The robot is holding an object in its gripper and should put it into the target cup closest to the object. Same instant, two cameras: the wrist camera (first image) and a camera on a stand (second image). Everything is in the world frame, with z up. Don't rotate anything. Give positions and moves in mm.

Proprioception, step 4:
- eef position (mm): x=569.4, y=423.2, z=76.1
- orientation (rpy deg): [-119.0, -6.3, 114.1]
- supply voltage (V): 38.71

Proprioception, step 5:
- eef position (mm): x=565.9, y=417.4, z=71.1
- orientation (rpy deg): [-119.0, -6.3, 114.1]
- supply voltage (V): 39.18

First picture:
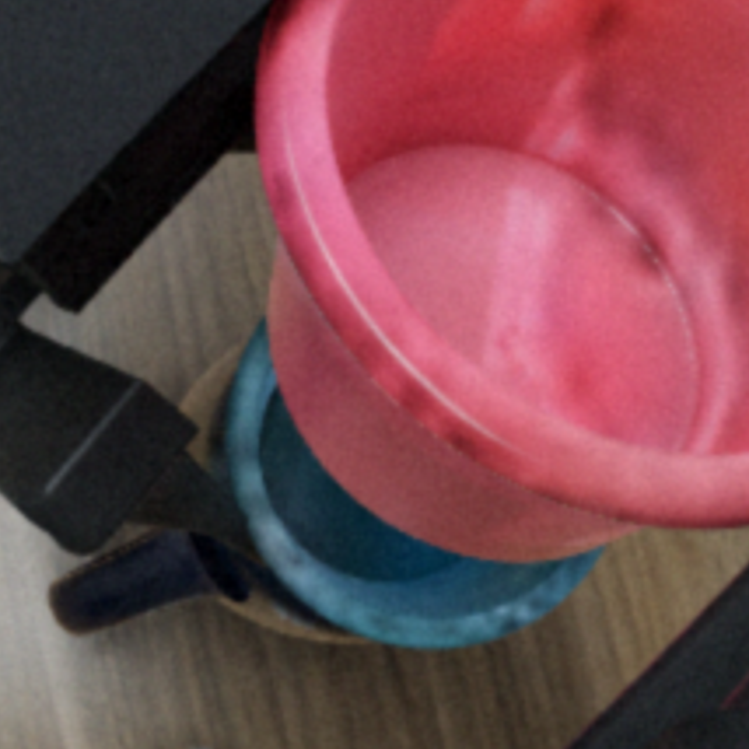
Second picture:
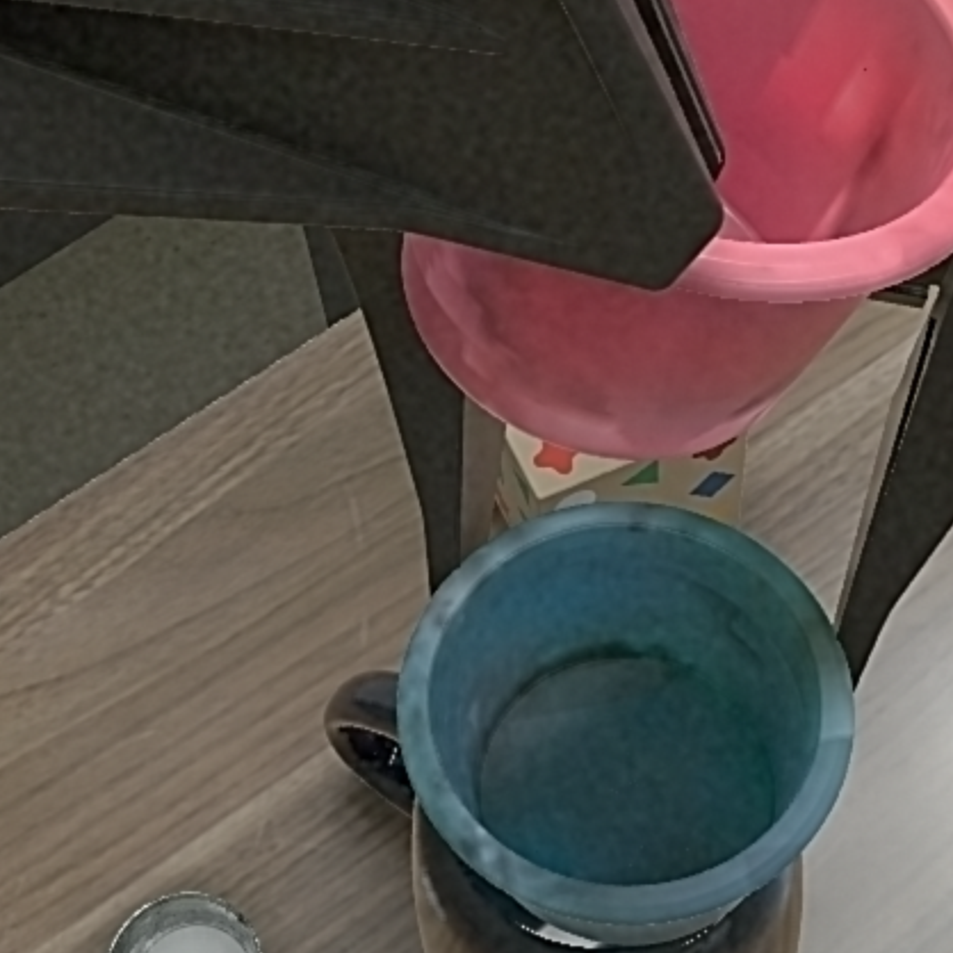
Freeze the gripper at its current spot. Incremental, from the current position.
x=0.0, y=0.0, z=0.0

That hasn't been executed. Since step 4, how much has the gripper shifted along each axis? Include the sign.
x=-3.5, y=-5.8, z=-5.0
